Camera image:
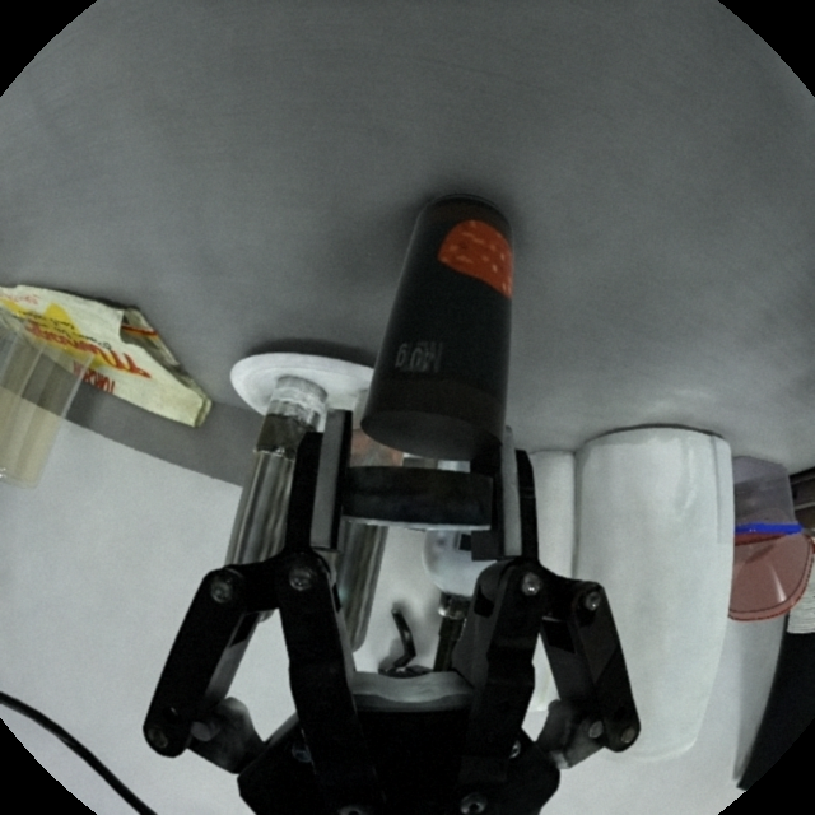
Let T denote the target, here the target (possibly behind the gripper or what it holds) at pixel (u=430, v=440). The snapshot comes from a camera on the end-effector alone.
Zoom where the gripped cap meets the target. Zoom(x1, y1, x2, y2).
zoom(290, 330, 570, 610)
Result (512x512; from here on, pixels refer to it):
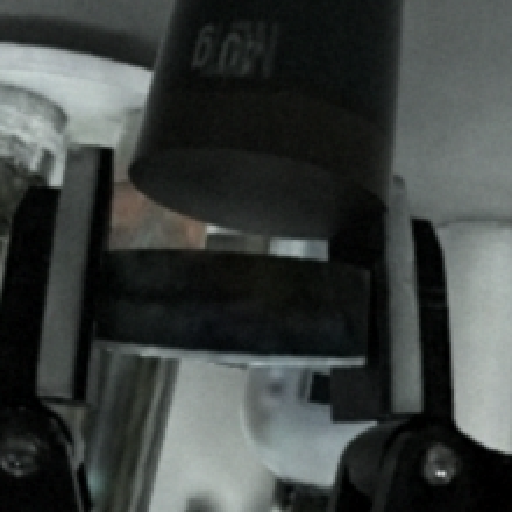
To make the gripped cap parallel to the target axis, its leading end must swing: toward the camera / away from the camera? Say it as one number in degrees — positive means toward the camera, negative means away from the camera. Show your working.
If it were straight, the gripped cap would be seen about 79° from end-on
It's seen about 84° from end-on
Its tail end leans 84 - 79 = 5° away from the camera, so its leading end points toward the camera
So: -5
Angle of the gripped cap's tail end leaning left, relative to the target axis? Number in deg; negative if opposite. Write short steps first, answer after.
Leading end at (232, 269)
10 mm back along its center line: (227, 337)
If it were straight, that would be at (219, 335)
The difference has a component of 8.4 px right
At about 6.93 px/mm, that's 8.4 / 6.93 = 1.2 mm
Its tail end leans asin(1.2 / 10) = 7° that way, so its leading end points left
So: -7
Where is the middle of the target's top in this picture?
(256, 202)
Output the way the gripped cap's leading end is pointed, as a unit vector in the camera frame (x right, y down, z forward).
[0.07, -0.95, 0.30]
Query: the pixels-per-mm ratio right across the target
6.6
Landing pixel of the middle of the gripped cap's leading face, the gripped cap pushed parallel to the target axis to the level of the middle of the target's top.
(245, 200)
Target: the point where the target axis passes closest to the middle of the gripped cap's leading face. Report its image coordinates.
(243, 271)
